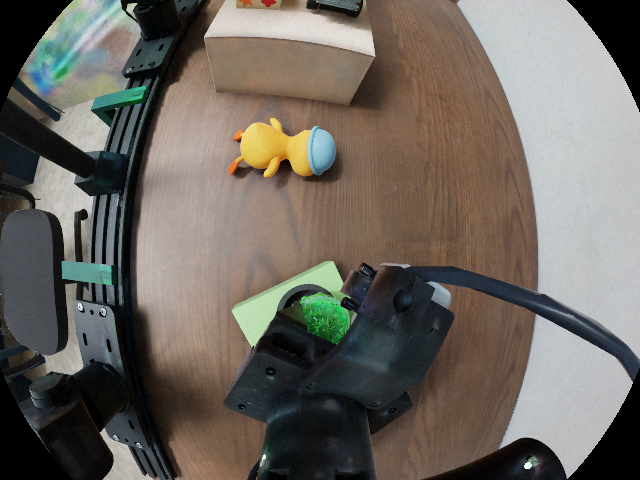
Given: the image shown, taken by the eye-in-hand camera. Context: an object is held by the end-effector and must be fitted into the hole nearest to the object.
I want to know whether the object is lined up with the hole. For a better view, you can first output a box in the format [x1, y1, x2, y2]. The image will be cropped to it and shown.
[270, 250, 380, 360]
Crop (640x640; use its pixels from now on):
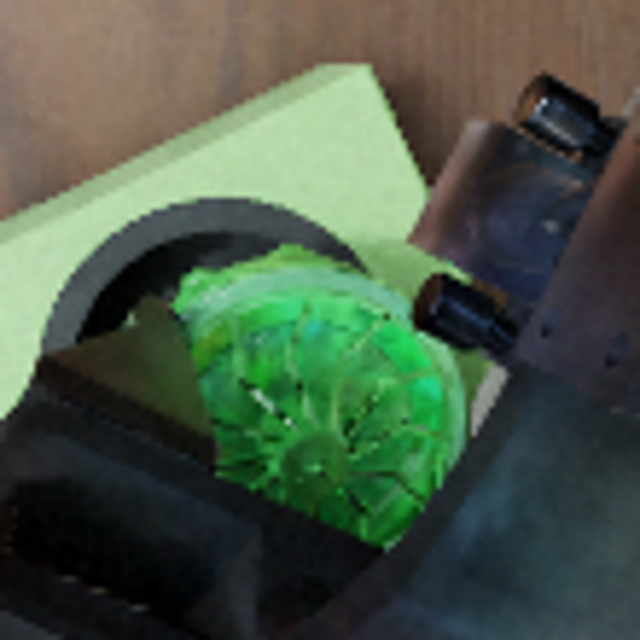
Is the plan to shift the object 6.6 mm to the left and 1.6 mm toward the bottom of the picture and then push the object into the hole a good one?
Not yet. Swing the object's rear end 3.2 degrees to the right and 4.6 degrees toward the top of the picture, pivoting on its leading end. Then make that move, and slide it straight in.
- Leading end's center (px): (278, 390)
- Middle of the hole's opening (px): (221, 378)
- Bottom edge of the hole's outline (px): (223, 520)
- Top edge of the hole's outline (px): (221, 230)
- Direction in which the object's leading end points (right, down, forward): [-0.16, 0.00, 0.99]
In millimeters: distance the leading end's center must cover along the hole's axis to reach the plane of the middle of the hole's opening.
Hard to tell at this size: roughly 10 to 35 mm. A closer look would help.
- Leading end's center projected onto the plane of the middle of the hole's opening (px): (259, 368)
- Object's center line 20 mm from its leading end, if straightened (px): (306, 421)
